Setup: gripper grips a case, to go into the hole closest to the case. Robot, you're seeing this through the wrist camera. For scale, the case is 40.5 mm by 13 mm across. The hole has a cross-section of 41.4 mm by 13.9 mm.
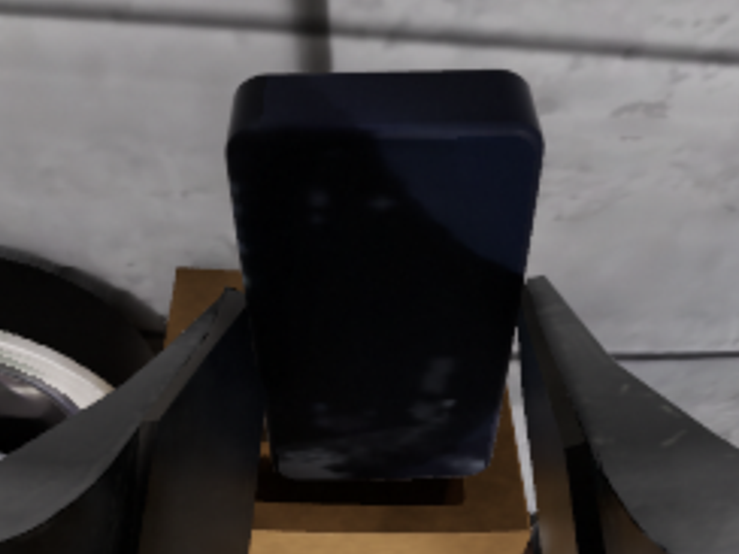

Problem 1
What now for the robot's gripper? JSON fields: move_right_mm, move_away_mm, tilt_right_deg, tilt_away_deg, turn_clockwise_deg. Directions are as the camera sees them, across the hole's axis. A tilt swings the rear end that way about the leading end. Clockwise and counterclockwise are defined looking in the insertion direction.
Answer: {"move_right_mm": -3.9, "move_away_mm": -3.0, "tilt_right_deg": 5, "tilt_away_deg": 4, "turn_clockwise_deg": -1}
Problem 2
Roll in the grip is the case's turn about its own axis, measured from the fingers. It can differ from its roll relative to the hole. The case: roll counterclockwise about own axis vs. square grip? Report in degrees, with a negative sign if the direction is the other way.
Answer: 2
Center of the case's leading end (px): x=381, y=453
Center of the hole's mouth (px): x=356, y=474
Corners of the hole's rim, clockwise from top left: x=250, y=442, x=459, y=446, x=465, y=505, x=247, y=501
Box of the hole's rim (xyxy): [247, 442, 465, 505]
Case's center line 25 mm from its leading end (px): x=382, y=380
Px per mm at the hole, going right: 5.2
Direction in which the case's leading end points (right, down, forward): [0.02, 0.82, 0.58]
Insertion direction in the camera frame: [-0.07, 0.84, 0.53]
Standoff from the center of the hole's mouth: 4.6 mm
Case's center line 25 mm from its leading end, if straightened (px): x=395, y=374
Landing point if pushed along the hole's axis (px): x=378, y=465
